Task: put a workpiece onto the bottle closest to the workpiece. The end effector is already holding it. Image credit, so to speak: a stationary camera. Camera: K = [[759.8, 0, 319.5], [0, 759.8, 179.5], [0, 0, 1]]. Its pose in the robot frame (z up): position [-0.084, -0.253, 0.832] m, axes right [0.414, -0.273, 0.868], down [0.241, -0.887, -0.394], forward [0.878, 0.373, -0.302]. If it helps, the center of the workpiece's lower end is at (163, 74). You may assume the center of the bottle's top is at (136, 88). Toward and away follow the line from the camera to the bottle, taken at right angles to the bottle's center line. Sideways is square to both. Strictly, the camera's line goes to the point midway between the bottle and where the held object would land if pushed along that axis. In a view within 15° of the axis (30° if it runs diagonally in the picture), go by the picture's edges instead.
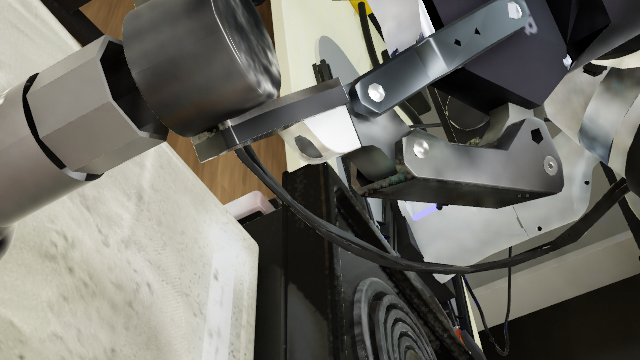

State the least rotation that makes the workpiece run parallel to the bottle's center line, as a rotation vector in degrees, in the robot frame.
[-2, -2, 0]
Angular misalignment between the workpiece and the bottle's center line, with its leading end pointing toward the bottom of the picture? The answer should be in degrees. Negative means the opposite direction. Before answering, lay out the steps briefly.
Leading end at (163, 74)
20 mm back along its center line: (234, 40)
If it were straight, that would be at (232, 37)
The difference has a component of 4.1 px toward the bottom of the picture
At about 4.37 px/mm, that's 4.1 / 4.37 = 0.9 mm
Its back end leans asin(0.9 / 20) = 3° that way, so its leading end points toward the top of the picture
So: -3
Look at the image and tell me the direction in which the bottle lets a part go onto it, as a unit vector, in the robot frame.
[0.00, 0.00, -1.00]
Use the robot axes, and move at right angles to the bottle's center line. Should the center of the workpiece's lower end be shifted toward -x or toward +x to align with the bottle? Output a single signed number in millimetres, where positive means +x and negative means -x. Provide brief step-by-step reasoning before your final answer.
Move toward the bottom of the picture ≈ -0.2 mm, along [0.59, -0.81, 0.00]
Move away from the viewer ≈ -3.7 mm, along [0.81, 0.59, 0.00]
x: -0.2 × 0.59 + -3.7 × 0.81 = -3.1 mm
So: -3.1
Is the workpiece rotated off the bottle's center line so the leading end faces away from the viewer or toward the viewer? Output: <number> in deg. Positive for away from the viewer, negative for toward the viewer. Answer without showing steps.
-1
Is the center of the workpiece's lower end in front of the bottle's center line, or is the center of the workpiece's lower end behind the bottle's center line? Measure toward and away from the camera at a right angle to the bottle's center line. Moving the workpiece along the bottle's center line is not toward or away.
behind
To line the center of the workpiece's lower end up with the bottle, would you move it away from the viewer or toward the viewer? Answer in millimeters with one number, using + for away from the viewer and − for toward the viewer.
-3.7
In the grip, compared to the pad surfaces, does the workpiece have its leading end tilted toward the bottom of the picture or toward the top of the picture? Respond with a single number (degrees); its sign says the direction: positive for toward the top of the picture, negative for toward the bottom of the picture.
1
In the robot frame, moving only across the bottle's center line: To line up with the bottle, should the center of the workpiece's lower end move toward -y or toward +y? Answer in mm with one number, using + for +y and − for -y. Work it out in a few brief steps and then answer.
Move toward the bottom of the picture ≈ -0.2 mm, along [0.59, -0.81, 0.00]
Move away from the viewer ≈ -3.7 mm, along [0.81, 0.59, 0.00]
y: -0.2 × -0.81 + -3.7 × 0.59 = -2.0 mm
So: -2.0
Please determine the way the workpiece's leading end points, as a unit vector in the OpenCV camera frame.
[-0.89, 0.36, 0.27]
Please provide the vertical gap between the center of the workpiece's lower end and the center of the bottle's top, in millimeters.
6.2 mm
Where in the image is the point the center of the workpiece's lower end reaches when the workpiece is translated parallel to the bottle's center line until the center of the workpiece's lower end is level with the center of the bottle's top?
(142, 85)
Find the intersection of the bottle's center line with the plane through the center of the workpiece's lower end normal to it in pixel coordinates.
(157, 77)
